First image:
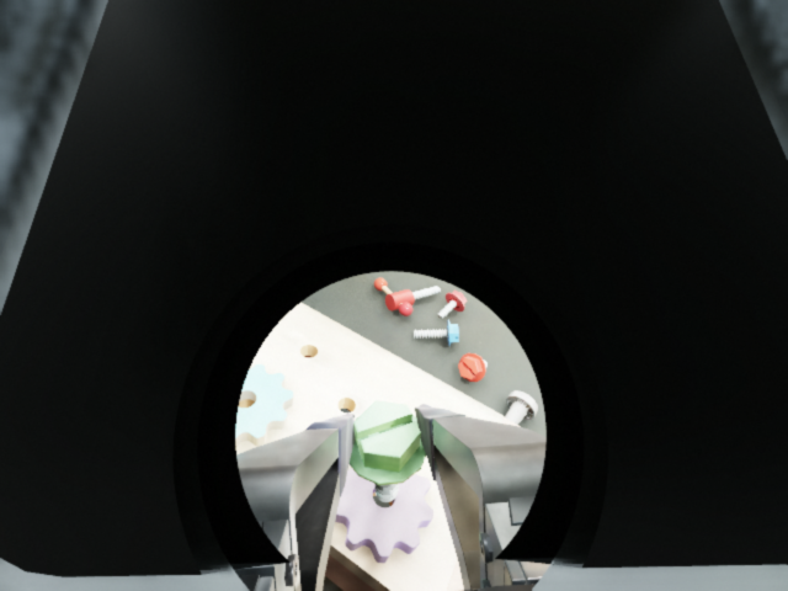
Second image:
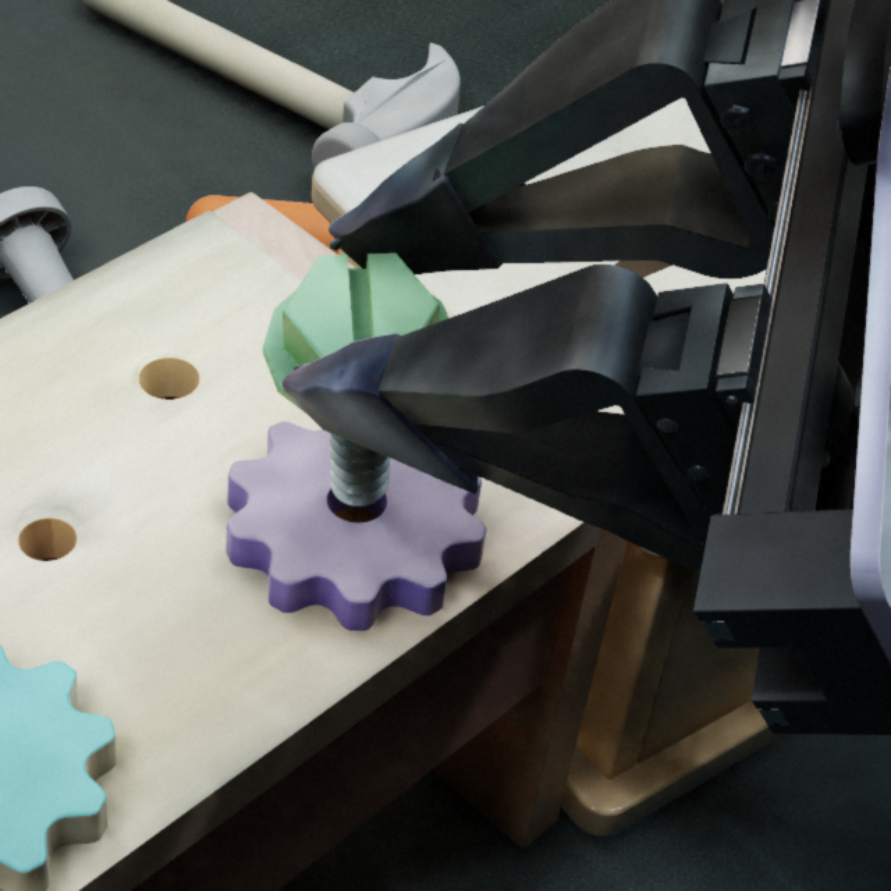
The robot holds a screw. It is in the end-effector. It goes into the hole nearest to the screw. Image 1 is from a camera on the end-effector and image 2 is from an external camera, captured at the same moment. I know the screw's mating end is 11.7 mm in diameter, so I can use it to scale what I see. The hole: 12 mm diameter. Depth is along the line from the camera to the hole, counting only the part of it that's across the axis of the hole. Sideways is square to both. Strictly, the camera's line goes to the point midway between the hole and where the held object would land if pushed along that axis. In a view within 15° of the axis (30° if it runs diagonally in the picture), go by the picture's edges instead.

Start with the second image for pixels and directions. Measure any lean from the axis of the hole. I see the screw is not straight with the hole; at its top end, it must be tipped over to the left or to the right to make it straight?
It must be tipped to the right.
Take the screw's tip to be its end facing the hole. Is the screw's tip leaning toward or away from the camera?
It's leaning away from the camera.
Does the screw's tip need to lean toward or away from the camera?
It needs to lean toward the camera.
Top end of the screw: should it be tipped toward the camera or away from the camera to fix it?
away
